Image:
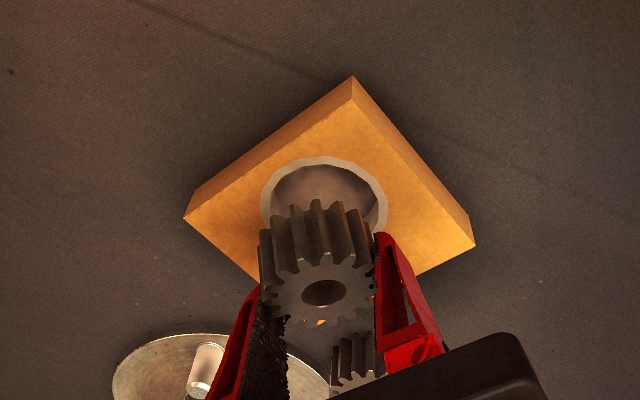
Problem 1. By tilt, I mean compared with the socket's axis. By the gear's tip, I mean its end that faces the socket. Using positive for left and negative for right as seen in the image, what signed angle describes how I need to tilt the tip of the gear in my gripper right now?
-13°
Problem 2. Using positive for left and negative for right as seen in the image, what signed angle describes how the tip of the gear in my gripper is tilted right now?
13°
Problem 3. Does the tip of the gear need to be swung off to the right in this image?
Yes.
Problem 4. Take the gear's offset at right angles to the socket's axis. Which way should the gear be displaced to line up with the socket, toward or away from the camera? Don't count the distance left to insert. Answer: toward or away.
toward
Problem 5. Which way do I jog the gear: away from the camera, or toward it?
toward
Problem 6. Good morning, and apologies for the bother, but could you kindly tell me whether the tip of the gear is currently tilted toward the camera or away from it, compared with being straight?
Toward
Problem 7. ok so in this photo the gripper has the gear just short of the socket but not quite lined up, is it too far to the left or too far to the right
too far to the left
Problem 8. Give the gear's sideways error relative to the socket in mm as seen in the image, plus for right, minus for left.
-2.5 mm
